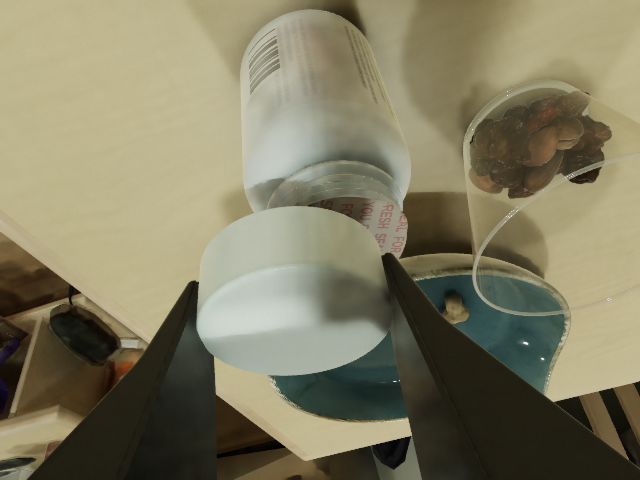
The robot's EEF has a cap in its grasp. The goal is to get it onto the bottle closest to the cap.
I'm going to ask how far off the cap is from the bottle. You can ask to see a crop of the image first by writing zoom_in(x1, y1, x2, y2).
zoom_in(30, 40, 410, 420)
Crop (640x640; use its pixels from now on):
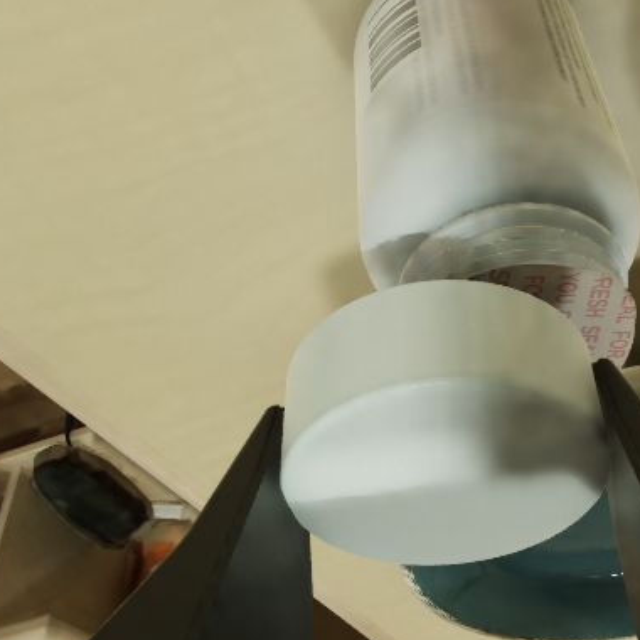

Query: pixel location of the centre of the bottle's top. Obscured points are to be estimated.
(525, 350)

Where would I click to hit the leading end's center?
(441, 388)

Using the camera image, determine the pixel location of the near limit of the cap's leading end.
(418, 280)

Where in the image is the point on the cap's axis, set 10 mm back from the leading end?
(446, 444)

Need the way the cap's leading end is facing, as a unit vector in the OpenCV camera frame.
[-0.10, -0.73, 0.67]

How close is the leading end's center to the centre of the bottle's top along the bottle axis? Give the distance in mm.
9.4 mm

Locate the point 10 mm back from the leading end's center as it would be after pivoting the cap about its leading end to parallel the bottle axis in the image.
(447, 445)

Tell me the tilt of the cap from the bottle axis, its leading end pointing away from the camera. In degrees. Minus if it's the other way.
2

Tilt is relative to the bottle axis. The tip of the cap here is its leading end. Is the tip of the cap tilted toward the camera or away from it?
away

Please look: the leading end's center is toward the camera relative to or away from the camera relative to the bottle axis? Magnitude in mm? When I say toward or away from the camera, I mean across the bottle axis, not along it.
Toward, 5.7 mm

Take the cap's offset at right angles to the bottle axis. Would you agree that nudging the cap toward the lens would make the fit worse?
Yes

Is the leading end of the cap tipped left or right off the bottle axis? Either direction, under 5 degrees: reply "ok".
ok

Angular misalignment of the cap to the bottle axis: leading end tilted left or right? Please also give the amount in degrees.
Right, 1 degree
